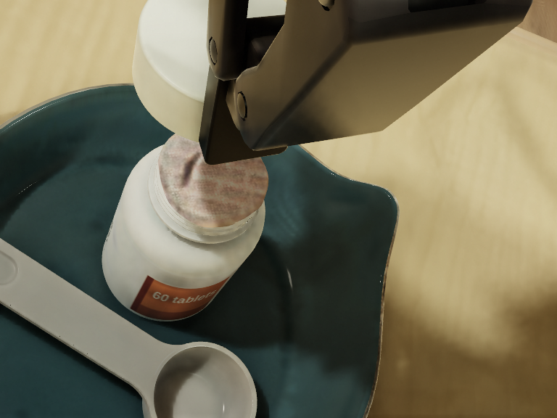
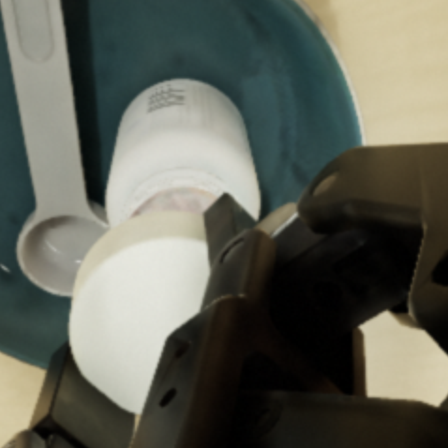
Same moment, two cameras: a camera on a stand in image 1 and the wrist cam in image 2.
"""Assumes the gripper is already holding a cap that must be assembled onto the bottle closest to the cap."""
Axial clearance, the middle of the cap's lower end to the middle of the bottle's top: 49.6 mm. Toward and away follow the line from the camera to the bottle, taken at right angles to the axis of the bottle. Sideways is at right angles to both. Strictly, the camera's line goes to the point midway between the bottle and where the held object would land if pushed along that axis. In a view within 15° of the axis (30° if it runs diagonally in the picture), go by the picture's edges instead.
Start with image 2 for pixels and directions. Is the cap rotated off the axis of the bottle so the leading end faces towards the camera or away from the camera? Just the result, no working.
away

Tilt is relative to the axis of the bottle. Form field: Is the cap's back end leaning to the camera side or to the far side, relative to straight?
The back end leans 7° to the camera side.

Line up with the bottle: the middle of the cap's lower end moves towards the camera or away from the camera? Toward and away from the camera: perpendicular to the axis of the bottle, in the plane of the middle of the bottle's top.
away

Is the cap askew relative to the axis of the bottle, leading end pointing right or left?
left

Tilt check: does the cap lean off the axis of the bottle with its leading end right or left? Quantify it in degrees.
left, 3°

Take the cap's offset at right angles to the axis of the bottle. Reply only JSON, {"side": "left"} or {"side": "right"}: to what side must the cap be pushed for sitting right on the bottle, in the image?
{"side": "right"}

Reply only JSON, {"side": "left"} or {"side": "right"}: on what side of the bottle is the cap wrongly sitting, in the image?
{"side": "left"}
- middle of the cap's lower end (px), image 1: (215,78)
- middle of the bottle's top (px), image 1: (215,174)
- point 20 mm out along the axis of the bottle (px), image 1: (231,145)
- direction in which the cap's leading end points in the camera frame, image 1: [-0.23, 0.50, 0.84]
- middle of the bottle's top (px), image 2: (183,245)
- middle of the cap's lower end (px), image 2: (169,300)
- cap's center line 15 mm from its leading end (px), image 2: (172,330)
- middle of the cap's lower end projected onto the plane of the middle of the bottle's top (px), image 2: (170,208)
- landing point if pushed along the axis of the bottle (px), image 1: (177,161)
